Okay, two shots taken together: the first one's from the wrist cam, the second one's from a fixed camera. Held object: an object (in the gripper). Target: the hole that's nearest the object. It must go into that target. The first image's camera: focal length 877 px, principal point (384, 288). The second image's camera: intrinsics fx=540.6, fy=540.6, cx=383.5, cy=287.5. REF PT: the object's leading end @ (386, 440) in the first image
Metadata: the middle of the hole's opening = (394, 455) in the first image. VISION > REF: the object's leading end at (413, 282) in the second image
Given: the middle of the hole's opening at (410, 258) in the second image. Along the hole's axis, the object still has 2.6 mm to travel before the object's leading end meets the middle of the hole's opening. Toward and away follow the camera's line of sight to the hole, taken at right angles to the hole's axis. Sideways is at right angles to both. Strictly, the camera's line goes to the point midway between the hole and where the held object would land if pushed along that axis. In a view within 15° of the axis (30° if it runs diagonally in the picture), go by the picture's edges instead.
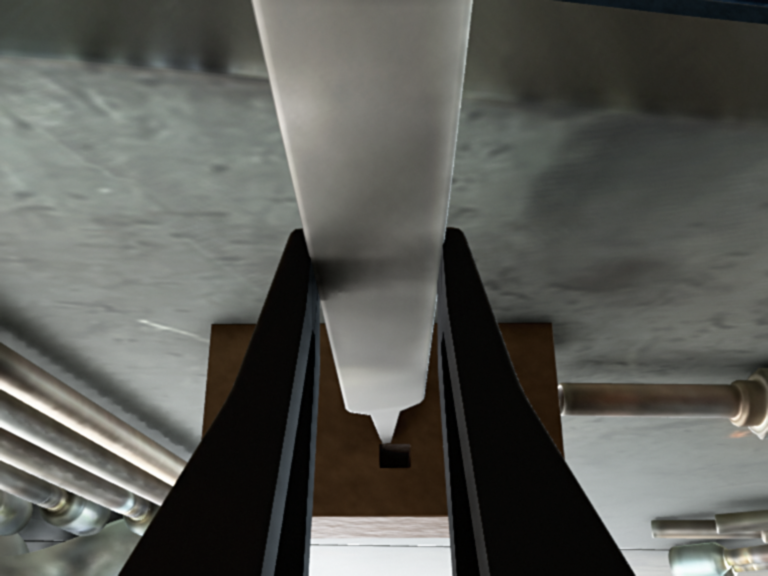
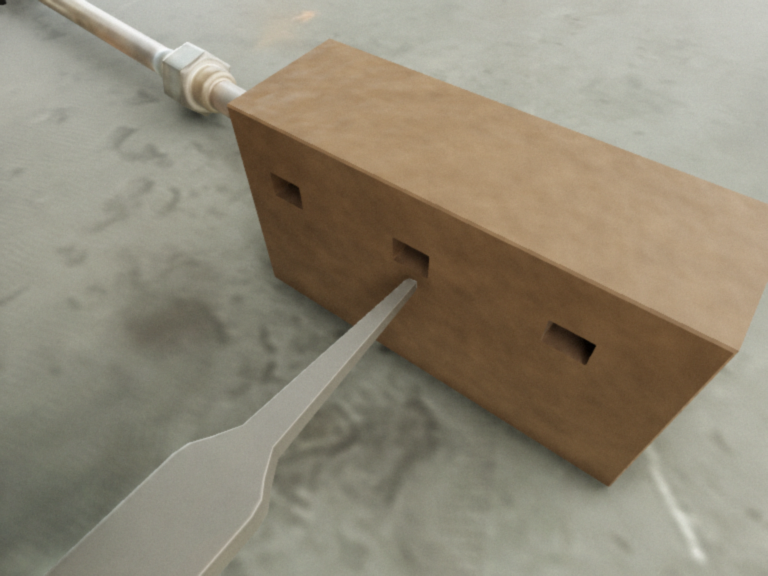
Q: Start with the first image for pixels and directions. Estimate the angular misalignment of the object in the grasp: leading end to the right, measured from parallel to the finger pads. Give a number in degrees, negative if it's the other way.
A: 0
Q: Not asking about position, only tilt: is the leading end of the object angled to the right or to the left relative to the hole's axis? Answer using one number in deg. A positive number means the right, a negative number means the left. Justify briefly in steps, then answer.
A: Leading end at (386, 440)
50 mm back along its center line: (383, 405)
If it were straight, that would be at (386, 389)
The difference has a component of 2.3 px to the left
At about 3.7 px/mm, that's 2.3 / 3.7 = 0.6 mm
Its rear end leans asin(0.6 / 50) = 1° that way, so its leading end points to the right
Answer: 1
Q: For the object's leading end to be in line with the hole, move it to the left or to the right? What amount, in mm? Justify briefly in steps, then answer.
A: Leading end at (386, 440), hole at (394, 455)
Gap along the axis ≈ 2.6 mm
Pushed straight in, it lands at (386, 442)
Its miss has a component of 9.0 px to the left
Scale that way ≈ 3.08 px/mm
Offset = 9.0 / 3.08 = 2.9 mm
Answer: right, 2.9 mm
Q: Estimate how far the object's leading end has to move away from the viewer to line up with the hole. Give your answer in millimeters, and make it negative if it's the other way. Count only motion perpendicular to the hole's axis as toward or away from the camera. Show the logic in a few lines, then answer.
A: The first image: leading end at (386, 440), hole at (394, 455)
The second image: leading end at (413, 282), hole at (410, 258)
Let g be the gap along the axis, d the offset away from the first image's camera, and s the offset to the right in the first image
s ≈ -2.9 mm
In the first image it looks 4.9 mm out along the axis: 0.25 g + 0.97 d + 0.02 s = 4.9
In the second image it looks 3.7 mm out along the axis: 0.84 g + 0.5 d + 0.22 s = 3.7
Solving: g = 2.5 mm, d = 4.5 mm
Answer: -4.5
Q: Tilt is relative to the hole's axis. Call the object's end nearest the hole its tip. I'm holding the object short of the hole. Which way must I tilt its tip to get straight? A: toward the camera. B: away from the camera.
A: A
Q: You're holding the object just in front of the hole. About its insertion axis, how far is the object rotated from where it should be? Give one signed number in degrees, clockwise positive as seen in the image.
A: -7°
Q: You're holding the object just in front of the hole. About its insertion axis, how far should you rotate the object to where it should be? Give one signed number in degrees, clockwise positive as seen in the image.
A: +7°
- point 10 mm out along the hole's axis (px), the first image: (395, 447)
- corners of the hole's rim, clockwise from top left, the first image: (379, 444), (410, 443), (410, 467), (379, 467)
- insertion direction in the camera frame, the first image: [0.00, 0.43, 0.90]
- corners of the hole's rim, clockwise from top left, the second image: (392, 236), (429, 256), (427, 278), (392, 259)
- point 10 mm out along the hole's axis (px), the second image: (384, 285)
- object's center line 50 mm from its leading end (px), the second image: (260, 442)
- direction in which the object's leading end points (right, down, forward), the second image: [0.59, -0.59, 0.56]
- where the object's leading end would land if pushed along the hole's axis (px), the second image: (419, 275)
